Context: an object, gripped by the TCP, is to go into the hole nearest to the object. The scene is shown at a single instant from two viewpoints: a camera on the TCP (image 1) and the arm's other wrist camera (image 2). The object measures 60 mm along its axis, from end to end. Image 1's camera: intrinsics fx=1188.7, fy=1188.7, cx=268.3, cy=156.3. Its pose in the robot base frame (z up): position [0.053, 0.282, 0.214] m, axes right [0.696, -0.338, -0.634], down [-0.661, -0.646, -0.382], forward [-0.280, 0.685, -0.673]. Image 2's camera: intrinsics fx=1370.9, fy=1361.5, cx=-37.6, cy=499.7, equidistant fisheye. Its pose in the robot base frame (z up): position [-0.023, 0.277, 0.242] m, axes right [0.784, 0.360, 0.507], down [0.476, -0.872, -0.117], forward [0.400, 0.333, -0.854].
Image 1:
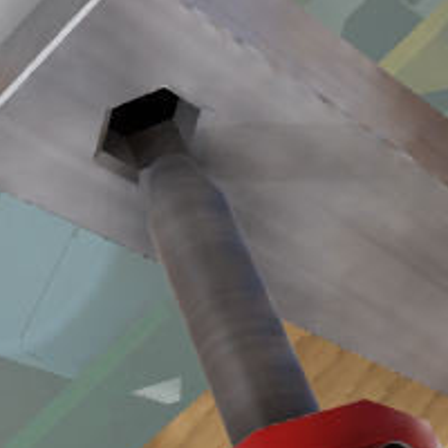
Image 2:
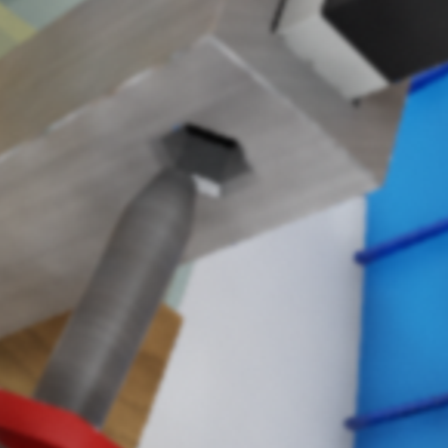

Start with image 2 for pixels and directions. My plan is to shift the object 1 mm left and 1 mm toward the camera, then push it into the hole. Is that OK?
Not yet. That move goes the wrong way. Tilt the object's back end 4° right, pivoting on its leading end. Shift the object 1 mm right and 1 mm toward the camera. Then guide it straight in.
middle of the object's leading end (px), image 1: (168, 166)
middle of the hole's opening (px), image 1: (154, 136)
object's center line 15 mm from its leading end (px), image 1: (233, 324)
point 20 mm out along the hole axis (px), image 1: (240, 336)
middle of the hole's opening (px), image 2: (202, 160)
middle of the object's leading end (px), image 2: (179, 177)
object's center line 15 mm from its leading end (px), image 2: (110, 319)
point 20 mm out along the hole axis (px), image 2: (130, 355)
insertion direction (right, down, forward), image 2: [0.36, -0.87, 0.33]
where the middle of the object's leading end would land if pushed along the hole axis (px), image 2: (185, 160)
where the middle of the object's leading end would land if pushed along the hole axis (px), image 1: (161, 149)
